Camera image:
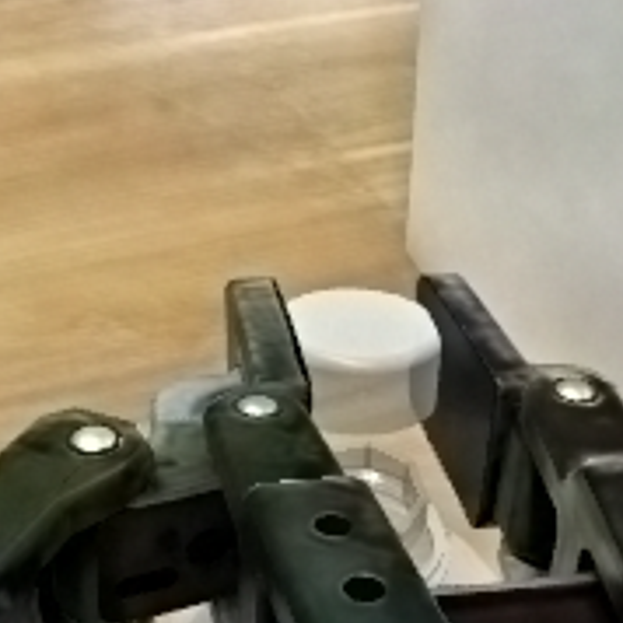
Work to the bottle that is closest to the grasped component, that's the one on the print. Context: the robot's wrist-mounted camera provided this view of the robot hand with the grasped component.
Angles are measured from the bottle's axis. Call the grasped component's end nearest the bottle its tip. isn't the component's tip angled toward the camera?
yes

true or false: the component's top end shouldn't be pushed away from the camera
true

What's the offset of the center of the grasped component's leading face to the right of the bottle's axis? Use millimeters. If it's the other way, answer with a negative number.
-2.1

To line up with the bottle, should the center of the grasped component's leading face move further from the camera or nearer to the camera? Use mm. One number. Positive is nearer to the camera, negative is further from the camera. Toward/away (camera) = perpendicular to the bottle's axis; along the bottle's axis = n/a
11.3

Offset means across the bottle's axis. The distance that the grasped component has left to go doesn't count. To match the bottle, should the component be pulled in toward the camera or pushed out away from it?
Pulled in

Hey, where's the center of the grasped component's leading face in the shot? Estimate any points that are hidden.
(353,390)

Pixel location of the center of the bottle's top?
(360,489)

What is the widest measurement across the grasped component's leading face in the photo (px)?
171

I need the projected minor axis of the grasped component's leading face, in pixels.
84

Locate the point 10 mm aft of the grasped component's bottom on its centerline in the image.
(356,329)

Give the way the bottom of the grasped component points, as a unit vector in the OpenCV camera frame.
[0.03, 0.89, 0.45]

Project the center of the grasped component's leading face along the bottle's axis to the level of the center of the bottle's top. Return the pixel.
(350,432)

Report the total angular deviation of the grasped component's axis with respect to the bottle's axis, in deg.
15
